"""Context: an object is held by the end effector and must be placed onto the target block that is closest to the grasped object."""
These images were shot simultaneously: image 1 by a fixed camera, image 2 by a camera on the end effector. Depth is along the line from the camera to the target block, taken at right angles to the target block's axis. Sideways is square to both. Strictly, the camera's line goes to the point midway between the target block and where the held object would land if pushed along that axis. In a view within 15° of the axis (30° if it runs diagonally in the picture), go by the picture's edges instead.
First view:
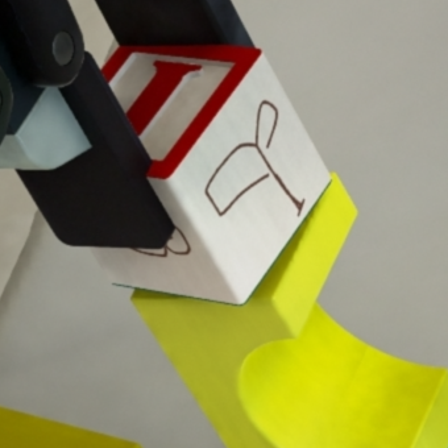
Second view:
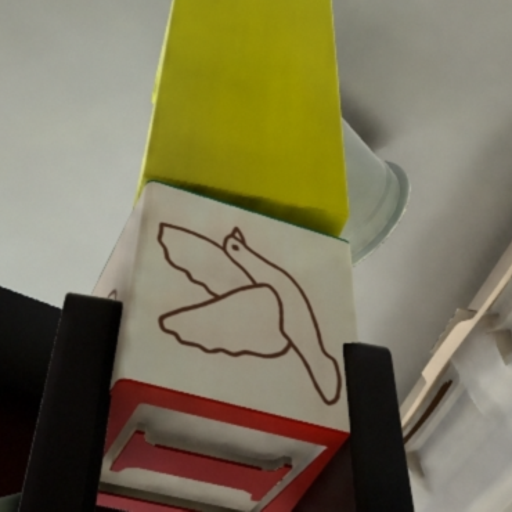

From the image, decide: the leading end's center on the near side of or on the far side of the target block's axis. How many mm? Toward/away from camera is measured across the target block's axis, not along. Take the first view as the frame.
Near side, 1.2 mm
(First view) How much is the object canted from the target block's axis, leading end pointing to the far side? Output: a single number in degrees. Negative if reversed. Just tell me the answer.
0
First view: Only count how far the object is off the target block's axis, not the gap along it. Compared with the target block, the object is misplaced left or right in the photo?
Left
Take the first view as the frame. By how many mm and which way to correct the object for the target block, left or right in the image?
1.3 mm right
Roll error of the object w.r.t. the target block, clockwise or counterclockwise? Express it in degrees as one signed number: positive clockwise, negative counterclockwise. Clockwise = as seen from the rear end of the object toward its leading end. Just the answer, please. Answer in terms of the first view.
9
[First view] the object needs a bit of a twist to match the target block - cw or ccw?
ccw
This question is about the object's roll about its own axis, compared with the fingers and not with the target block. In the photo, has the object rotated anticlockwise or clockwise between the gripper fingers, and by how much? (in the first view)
It has rotated 7° clockwise between the fingers.
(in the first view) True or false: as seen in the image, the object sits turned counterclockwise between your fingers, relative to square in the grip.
False
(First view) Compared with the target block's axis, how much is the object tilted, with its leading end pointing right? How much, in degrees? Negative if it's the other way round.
0
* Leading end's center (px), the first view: [221, 231]
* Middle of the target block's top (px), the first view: [232, 234]
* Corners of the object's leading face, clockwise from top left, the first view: [200, 160], [335, 178], [243, 307], [109, 284]
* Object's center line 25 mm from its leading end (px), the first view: [159, 125]
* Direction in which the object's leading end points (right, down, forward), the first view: [0.39, 0.70, 0.61]
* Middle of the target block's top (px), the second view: [225, 263]
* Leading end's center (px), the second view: [212, 274]
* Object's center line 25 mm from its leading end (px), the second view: [202, 432]
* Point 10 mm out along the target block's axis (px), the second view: [222, 319]
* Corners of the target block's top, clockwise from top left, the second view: [142, 175], [352, 216], [292, 336], [112, 305]
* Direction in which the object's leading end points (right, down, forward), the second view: [0.02, -0.70, 0.72]
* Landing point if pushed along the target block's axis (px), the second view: [213, 261]
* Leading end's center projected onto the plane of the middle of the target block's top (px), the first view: [227, 241]
